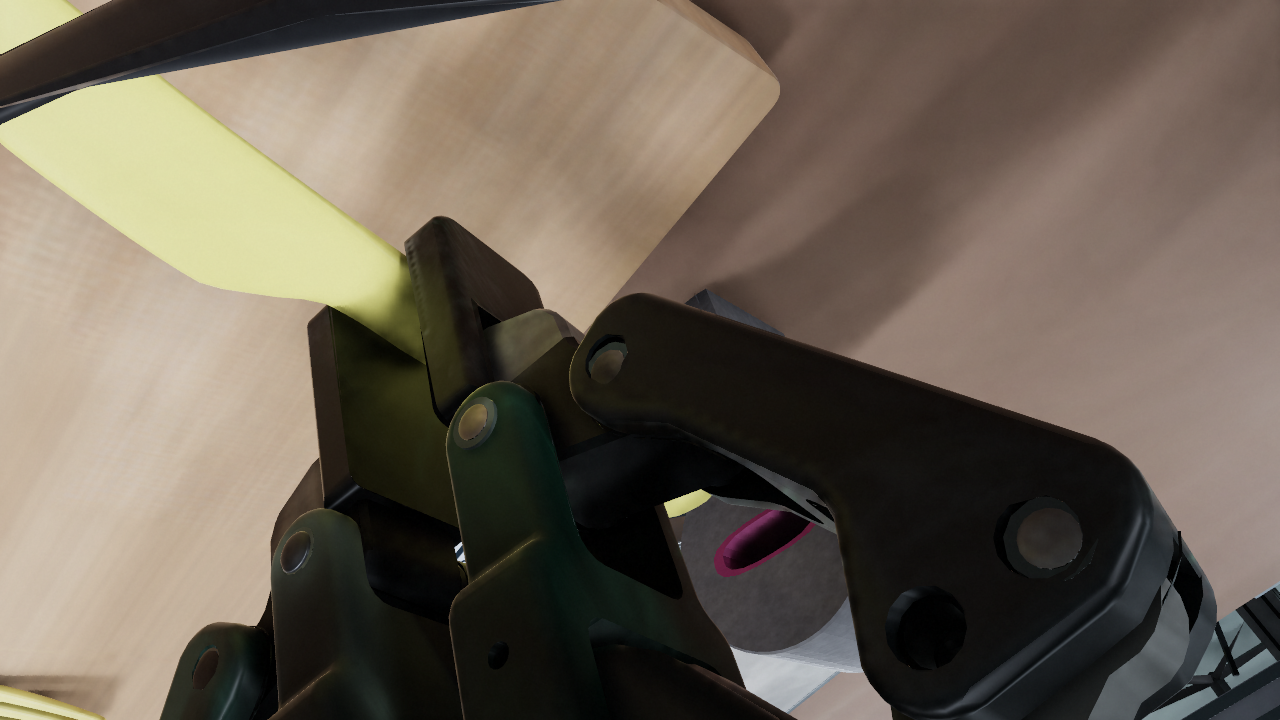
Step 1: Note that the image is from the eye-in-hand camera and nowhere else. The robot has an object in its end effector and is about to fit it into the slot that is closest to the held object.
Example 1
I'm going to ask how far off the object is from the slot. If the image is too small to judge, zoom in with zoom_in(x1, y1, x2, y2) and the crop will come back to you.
zoom_in(640, 390, 870, 620)
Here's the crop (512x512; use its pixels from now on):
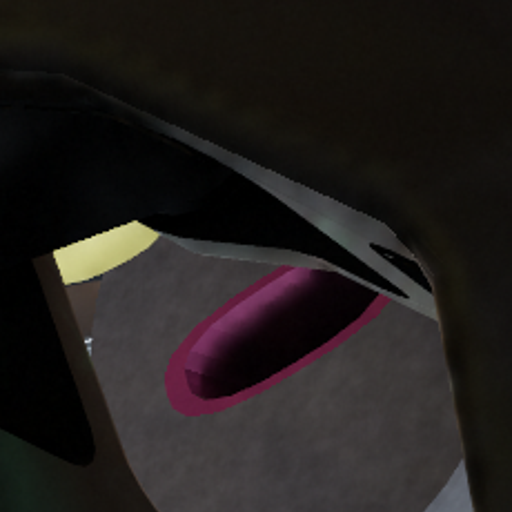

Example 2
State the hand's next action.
Swing the object's tail end 10° toward the bottom of the picture and 6° further from the camera, pivoting on its leading end. Move the object 1.1 mm toward the bottom of the picture and 3.4 mm nearer to the camera. Then guide it straight in.
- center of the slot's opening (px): [282, 322]
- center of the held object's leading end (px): [119, 253]
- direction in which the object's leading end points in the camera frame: [0.55, 0.46, 0.70]

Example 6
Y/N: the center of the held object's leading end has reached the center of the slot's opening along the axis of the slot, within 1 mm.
no
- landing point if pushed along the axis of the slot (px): [260, 302]
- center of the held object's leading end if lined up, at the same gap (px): [141, 274]
